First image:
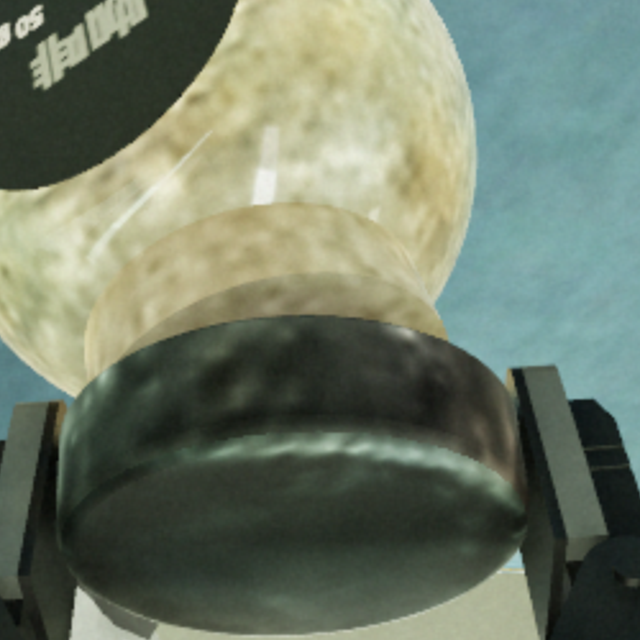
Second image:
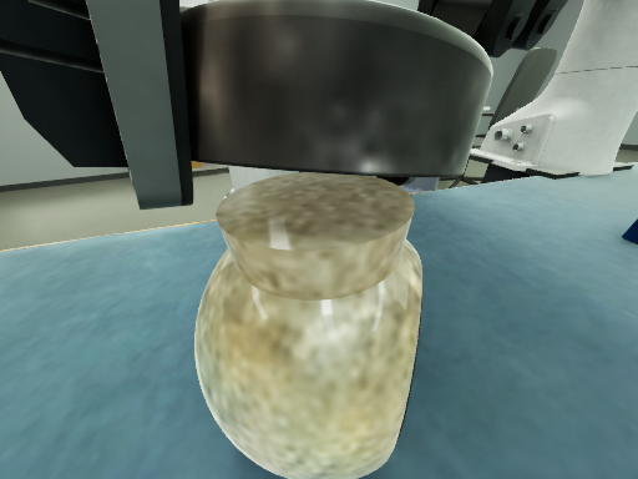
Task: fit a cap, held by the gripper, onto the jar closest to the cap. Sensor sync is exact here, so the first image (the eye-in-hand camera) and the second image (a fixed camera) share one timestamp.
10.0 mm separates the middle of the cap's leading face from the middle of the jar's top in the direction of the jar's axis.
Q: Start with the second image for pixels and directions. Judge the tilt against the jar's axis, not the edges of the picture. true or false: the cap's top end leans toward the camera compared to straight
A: false
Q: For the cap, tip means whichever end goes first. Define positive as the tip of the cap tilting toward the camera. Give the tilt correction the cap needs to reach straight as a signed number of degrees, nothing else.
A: -10
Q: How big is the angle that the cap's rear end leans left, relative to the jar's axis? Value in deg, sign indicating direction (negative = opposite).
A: -6
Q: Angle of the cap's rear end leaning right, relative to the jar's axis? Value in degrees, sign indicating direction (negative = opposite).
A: 6
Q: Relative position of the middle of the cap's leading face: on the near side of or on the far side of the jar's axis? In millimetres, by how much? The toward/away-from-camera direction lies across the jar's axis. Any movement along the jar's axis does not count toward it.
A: near side, 1.6 mm
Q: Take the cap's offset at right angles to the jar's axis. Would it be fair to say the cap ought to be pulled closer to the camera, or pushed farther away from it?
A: pushed
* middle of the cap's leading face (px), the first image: (289, 446)
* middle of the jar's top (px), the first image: (275, 399)
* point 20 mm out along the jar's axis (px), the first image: (308, 512)
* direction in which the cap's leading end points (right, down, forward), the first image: [-0.06, -0.85, 0.53]
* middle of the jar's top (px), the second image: (314, 196)
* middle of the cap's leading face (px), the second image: (318, 161)
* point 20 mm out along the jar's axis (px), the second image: (310, 117)
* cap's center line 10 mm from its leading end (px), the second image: (321, 117)
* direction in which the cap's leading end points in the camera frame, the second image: [-0.06, 0.92, 0.38]
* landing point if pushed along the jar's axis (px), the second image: (320, 198)
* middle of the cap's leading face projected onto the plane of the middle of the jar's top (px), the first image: (273, 391)
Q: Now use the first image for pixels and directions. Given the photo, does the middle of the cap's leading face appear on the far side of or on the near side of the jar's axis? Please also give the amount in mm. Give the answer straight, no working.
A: near side, 2.1 mm
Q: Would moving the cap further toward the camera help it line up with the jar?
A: No
